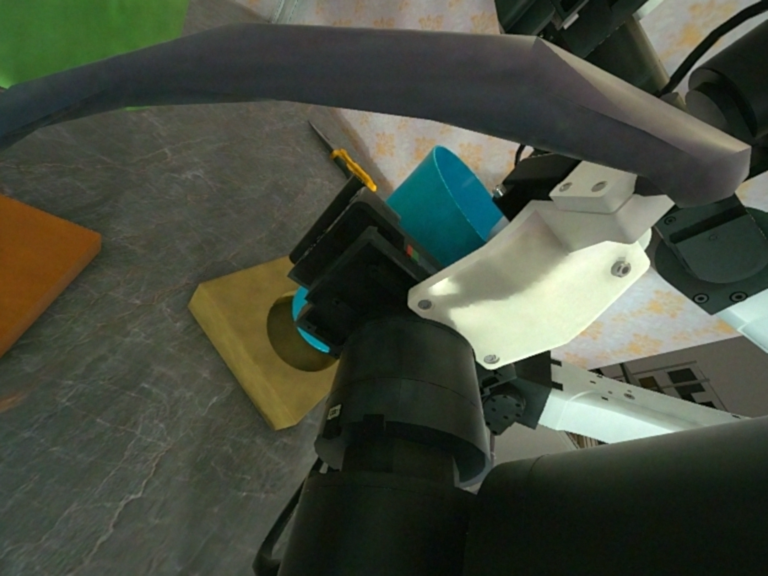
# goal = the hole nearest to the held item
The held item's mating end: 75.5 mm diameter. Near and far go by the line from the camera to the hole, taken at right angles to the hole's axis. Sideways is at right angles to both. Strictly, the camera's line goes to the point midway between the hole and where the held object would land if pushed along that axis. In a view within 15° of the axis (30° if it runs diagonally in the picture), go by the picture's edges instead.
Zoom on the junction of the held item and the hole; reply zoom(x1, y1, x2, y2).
zoom(180, 100, 520, 440)
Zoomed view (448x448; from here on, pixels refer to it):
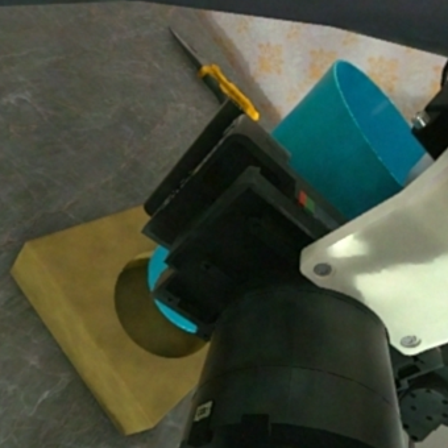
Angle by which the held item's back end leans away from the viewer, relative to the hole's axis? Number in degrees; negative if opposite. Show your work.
If it were straight, the held item would be seen about 40° from end-on
It's seen about 40° from end-on
Its back end leans 40 - 40 = 0°
Answer: 0
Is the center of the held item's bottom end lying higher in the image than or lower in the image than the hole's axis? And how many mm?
higher, 0.1 mm
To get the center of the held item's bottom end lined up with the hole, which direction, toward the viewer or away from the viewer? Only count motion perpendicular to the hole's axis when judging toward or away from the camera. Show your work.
Leading end at [197, 282], hole at [171, 301]
Gap along the axis ≈ 8.4 mm
Pushed straight in, it lands at [191, 286]
Its miss has a component of 24.4 px away from the viewer
Scale that way ≈ 1.15 px/mm
Offset = 24.4 / 1.15 = 21.2 mm
Answer: toward
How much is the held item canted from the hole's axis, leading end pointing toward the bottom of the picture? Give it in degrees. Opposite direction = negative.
1
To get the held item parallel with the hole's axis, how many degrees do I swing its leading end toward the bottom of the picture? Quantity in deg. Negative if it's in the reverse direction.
-1
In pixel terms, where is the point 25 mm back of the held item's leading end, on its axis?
[216, 268]
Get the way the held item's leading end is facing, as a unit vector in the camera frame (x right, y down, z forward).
[-0.66, 0.45, 0.60]
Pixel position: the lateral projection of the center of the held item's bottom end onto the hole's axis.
[177, 296]
